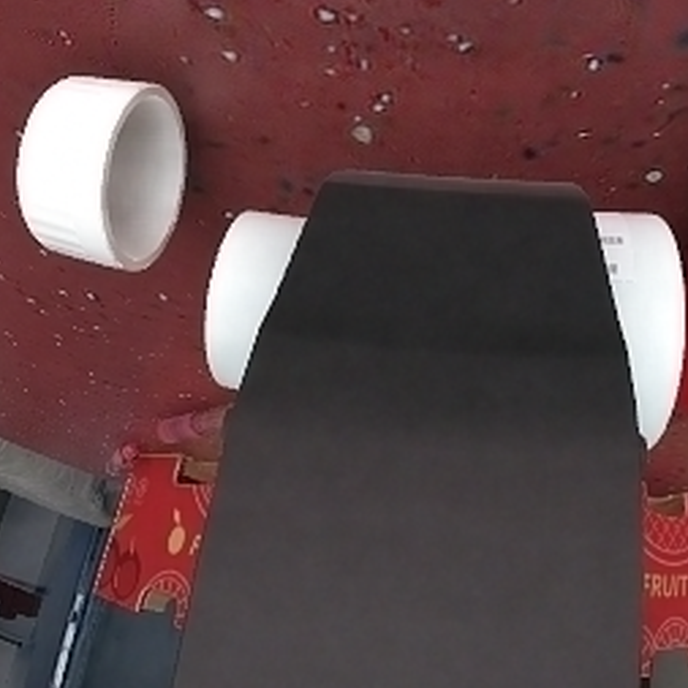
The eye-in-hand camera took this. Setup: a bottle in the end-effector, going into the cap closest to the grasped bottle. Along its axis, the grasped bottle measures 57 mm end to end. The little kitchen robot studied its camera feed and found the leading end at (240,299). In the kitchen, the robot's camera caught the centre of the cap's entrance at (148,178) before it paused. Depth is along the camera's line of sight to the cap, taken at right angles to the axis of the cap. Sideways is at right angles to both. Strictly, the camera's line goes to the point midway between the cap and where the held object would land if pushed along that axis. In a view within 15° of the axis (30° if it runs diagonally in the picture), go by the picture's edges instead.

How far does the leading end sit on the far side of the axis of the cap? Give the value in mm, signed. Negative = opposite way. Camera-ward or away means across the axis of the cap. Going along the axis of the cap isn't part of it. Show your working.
Leading end at (240,299), cap at (148,178)
Gap along the axis ≈ 19.1 mm
Pushed straight in, it lands at (121,275)
Its miss has a component of 11.4 px towards the camera
Scale that way ≈ 2.87 px/mm
Offset = 11.4 / 2.87 = 4.0 mm
Answer: -4.0

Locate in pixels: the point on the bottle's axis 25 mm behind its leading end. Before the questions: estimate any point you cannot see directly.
(416,323)

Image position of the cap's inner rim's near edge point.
(109,164)

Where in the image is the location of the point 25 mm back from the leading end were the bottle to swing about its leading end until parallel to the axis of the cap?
(417,322)
